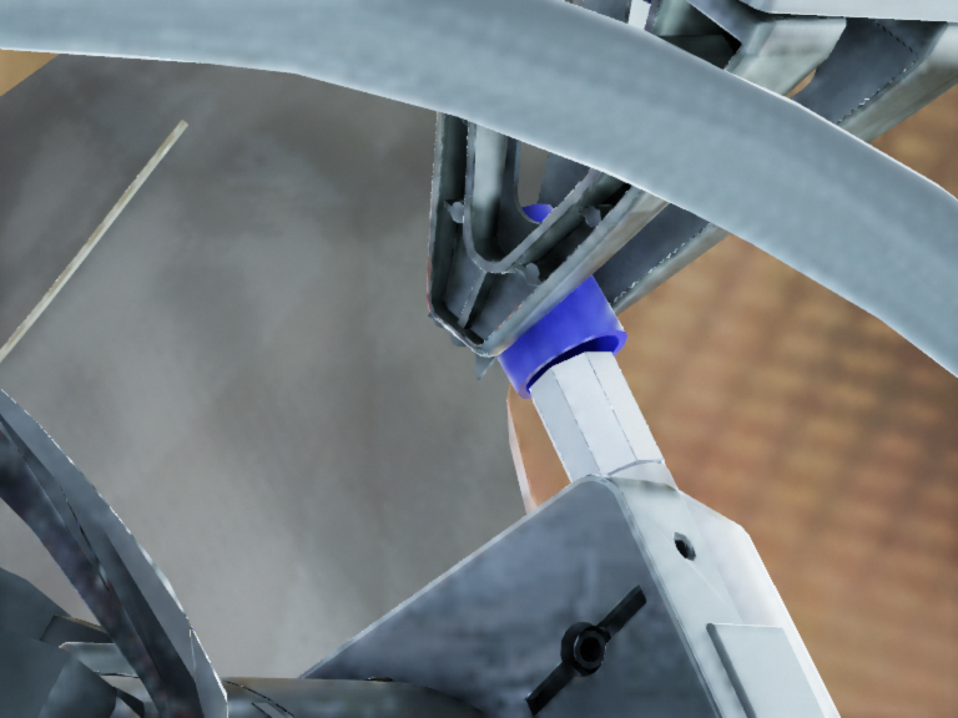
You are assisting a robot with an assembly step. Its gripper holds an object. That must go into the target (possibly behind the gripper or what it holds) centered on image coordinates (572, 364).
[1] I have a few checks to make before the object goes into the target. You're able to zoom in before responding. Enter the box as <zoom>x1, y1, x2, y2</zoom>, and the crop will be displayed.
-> <zoom>460, 300, 670, 510</zoom>
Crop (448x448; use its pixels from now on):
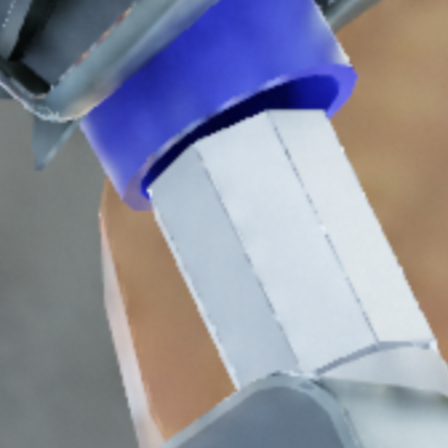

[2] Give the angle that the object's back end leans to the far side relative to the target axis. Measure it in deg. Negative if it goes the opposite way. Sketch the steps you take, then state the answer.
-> If it were straight, the object would be seen about 74° from end-on
It's seen about 66° from end-on
Its back end leans 74 - 66 = 8° to the near side, so its leading end points to the far side
So: -8

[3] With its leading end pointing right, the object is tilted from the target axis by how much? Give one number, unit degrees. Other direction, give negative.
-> 3

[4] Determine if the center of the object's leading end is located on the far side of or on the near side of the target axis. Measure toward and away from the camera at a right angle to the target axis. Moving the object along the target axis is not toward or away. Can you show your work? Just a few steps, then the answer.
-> Leading end at (239, 164), target at (239, 137)
Gap along the axis ≈ 2.0 mm
Pushed straight in, it lands at (225, 139)
Its miss has a component of 5.3 px to the near side
Scale that way ≈ 4.13 px/mm
Offset = 5.3 / 4.13 = 1.3 mm
So: Near side
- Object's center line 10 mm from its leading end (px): (300, 289)
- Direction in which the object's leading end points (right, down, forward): [-0.39, -0.82, 0.42]
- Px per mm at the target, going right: 14.9
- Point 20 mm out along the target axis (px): (382, 390)
